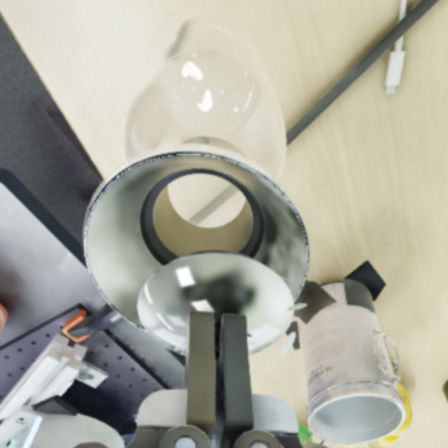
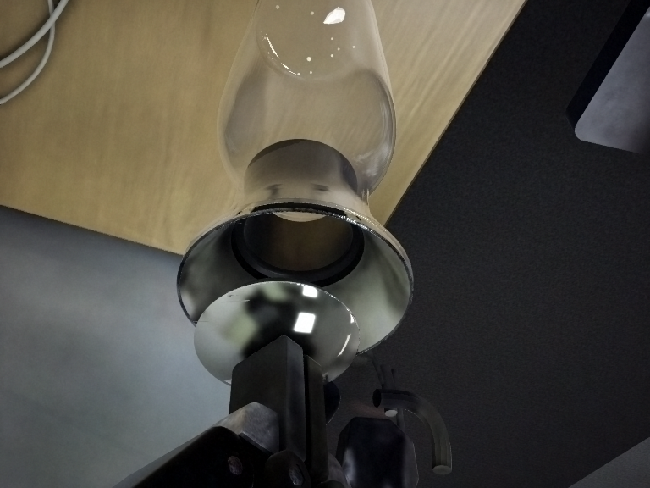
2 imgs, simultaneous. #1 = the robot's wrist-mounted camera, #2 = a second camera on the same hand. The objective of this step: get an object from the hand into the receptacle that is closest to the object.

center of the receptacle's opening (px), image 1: (196, 265)
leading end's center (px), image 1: (216, 299)
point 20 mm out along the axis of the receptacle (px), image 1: (192, 300)
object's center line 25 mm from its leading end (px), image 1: (215, 358)
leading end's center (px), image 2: (277, 326)
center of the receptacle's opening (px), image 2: (296, 298)
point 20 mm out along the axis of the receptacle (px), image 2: (293, 344)
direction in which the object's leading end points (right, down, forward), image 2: [-0.06, -0.61, 0.79]
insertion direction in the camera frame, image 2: [0.01, -0.68, 0.73]
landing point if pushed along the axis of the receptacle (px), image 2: (281, 285)
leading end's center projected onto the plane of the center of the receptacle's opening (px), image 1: (217, 268)

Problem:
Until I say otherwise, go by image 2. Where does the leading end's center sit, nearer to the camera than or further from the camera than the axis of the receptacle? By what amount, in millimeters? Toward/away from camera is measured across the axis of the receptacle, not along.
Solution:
nearer, 6.0 mm

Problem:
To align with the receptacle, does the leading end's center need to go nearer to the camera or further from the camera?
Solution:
further

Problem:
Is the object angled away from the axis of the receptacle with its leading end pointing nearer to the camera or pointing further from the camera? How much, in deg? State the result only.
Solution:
further, 6°

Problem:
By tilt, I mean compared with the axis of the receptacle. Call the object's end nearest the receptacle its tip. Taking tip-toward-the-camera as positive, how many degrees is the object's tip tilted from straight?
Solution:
-6 degrees

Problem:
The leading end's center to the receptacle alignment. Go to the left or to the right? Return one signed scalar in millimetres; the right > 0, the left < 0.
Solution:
5.4

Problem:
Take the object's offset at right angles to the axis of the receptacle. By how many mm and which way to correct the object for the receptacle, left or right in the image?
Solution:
5.4 mm right

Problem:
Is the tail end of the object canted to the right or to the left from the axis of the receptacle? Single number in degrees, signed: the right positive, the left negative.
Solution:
3

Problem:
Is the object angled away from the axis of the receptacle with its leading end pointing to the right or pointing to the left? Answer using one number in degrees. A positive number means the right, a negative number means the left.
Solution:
-3

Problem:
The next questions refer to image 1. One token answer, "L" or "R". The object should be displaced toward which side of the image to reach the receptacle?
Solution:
L
